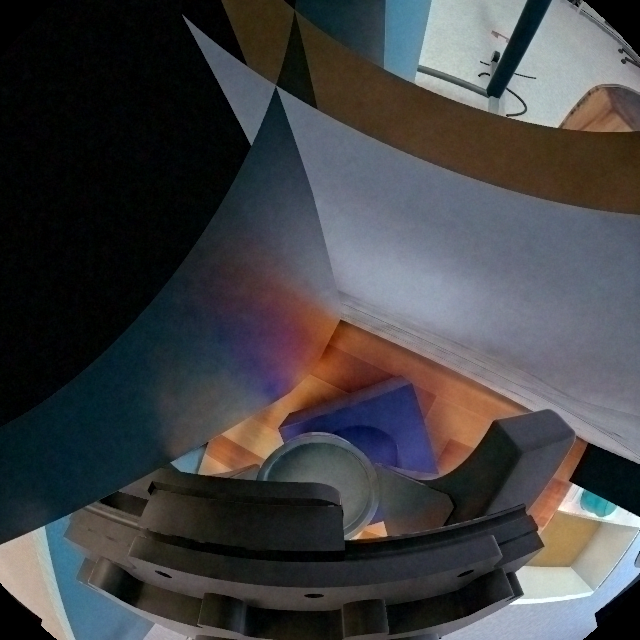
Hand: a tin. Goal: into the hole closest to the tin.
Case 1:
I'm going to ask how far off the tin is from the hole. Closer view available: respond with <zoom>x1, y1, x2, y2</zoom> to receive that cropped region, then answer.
<zoom>190, 330, 450, 590</zoom>
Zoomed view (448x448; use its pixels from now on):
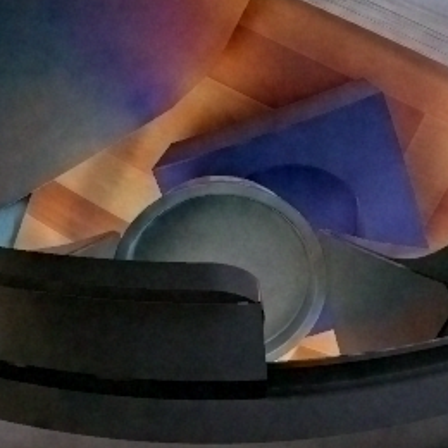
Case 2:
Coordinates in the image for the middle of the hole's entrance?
(289, 234)
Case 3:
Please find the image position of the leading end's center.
(219, 256)
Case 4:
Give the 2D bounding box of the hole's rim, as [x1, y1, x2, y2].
[212, 164, 365, 296]
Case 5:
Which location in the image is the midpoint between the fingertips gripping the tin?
(216, 242)
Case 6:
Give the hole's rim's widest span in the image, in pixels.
154 px
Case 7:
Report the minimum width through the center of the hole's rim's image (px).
132 px
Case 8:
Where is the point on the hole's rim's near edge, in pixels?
(294, 163)
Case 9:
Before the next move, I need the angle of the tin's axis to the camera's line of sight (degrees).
16°
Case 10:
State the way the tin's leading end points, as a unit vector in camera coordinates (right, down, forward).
[-0.01, 0.27, 0.96]
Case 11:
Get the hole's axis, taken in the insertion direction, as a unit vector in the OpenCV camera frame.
[0.09, 0.06, 0.99]
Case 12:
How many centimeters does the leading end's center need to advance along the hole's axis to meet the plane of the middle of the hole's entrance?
2.50 cm
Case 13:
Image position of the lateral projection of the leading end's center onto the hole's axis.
(291, 263)
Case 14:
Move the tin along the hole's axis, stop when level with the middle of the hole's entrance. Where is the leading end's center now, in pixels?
(225, 228)
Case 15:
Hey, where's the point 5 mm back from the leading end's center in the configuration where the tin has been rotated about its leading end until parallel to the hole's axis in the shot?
(218, 262)
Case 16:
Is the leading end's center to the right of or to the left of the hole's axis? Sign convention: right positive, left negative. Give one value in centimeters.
-2.62
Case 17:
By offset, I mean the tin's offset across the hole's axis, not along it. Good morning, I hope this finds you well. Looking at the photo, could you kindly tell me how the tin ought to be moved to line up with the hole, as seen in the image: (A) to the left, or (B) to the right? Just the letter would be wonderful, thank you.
B
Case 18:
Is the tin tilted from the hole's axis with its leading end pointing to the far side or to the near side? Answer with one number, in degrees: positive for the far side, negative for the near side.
13
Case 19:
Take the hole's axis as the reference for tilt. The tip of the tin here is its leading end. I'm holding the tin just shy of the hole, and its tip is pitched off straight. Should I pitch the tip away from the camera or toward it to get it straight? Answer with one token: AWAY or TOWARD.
TOWARD
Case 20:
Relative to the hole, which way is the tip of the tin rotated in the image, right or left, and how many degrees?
Left, 5 degrees
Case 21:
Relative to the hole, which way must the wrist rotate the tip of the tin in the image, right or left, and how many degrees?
Right, 5 degrees
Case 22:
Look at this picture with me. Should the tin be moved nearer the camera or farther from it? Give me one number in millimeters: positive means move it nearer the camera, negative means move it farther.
-1.5 mm
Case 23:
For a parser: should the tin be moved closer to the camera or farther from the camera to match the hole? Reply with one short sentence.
It should be moved farther from the camera.
